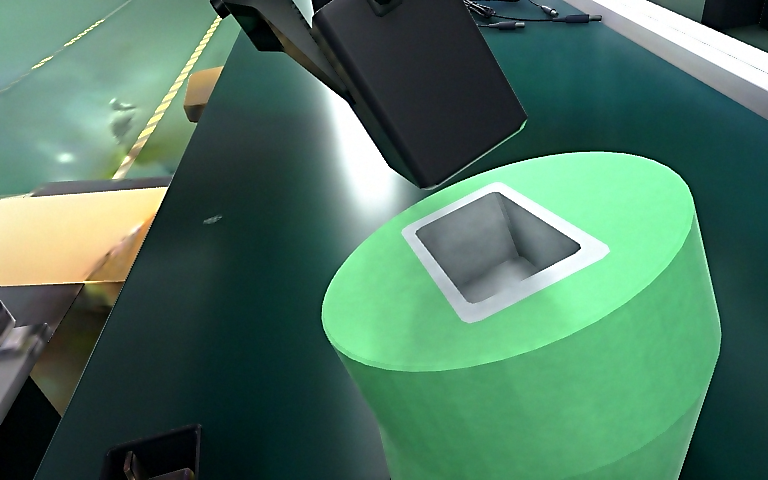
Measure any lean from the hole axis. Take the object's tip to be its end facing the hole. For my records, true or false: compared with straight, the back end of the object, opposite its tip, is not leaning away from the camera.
False

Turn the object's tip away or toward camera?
away

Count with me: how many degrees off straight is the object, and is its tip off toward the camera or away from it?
5 degrees, toward the camera.

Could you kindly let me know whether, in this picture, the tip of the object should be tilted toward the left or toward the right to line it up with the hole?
The tip should be tilted toward the left.
